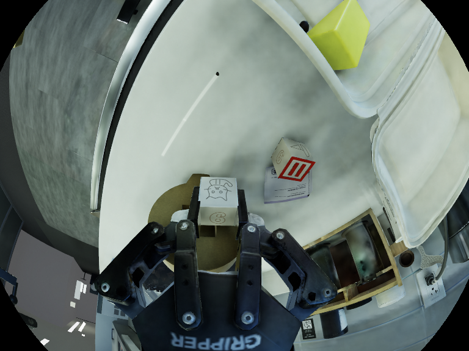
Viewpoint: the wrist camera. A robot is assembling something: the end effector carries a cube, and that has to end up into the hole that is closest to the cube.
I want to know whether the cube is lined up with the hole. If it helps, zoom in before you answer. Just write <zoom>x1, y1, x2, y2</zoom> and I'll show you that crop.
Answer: <zoom>190, 130, 330, 270</zoom>
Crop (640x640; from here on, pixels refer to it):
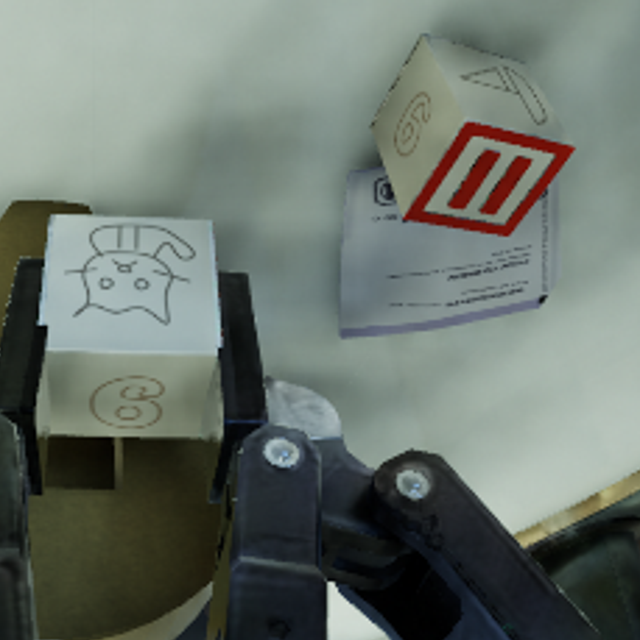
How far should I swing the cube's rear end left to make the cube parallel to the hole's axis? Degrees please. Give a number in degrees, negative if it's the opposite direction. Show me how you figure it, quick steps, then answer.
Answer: Leading end at (125, 371)
20 mm back along its center line: (128, 312)
If it were straight, that would be at (135, 312)
The difference has a component of 7.1 px left
At about 5.58 px/mm, that's 7.1 / 5.58 = 1.3 mm
Its rear end leans asin(1.3 / 20) = 4° that way, so its leading end points right
So: -4
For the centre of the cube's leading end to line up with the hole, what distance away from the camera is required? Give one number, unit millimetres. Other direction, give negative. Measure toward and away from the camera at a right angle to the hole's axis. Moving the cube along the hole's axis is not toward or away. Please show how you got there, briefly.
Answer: Leading end at (125, 371), hole at (38, 413)
Gap along the axis ≈ 10.6 mm
Pushed straight in, it lands at (121, 398)
Its miss has a component of 22.1 px away from the camera
Scale that way ≈ 4.13 px/mm
Offset = 22.1 / 4.13 = 5.4 mm
So: -5.4
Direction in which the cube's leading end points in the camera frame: [-0.10, 0.69, 0.72]
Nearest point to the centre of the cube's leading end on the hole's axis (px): (38, 386)
